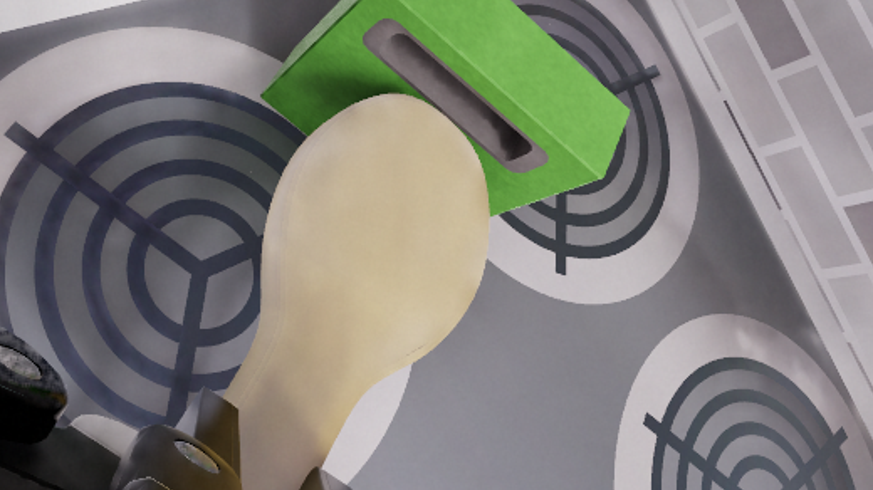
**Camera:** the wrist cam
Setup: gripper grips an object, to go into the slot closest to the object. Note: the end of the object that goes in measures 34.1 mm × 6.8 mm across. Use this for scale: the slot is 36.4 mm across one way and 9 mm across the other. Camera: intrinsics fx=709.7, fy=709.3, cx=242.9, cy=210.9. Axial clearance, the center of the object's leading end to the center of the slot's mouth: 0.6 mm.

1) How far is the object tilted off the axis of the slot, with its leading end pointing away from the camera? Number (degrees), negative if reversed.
-1
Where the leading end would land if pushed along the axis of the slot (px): (442, 117)
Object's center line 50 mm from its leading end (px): (329, 319)
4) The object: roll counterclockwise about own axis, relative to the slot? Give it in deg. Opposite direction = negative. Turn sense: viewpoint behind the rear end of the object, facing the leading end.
-1
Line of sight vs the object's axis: 52°
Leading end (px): (441, 119)
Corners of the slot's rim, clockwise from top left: (374, 50), (400, 28), (537, 149), (505, 163)
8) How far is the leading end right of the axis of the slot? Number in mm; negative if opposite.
-0.5
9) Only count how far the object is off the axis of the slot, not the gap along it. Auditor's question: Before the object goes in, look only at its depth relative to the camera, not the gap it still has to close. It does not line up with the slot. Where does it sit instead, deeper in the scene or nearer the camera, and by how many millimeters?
Deeper in the scene, 6.6 mm
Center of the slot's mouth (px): (455, 99)
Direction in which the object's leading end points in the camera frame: [0.51, -0.77, 0.40]
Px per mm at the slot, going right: 5.1
